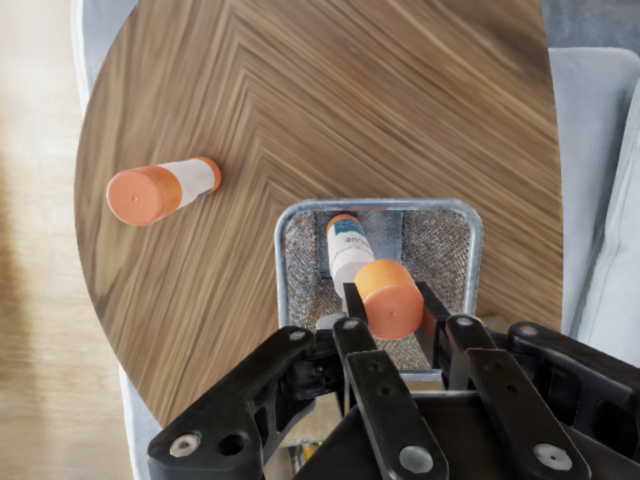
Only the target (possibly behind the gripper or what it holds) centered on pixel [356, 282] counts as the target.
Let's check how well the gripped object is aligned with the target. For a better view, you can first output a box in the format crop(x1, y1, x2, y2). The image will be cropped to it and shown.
crop(280, 220, 450, 390)
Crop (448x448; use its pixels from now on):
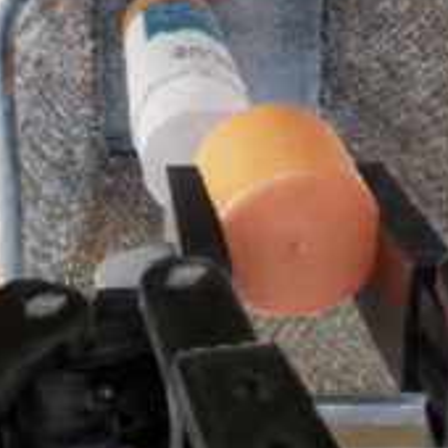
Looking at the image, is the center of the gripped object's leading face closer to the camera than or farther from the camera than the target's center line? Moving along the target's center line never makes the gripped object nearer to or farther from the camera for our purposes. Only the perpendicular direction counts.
Closer
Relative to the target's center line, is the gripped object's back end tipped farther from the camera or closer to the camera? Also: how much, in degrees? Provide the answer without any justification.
4° farther
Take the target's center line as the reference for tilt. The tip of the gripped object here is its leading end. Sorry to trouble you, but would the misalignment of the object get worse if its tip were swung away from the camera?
No
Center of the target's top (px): (202, 163)
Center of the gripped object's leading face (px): (268, 173)
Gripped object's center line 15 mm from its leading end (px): (286, 216)
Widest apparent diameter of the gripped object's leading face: 155 px
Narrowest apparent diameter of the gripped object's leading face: 135 px
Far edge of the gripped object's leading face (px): (289, 235)
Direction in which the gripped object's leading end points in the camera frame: [-0.03, -0.35, 0.94]
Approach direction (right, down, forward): [0.00, -0.29, 0.96]
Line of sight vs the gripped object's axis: 30°
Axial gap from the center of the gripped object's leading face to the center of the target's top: 15.0 mm
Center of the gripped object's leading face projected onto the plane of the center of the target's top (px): (255, 141)
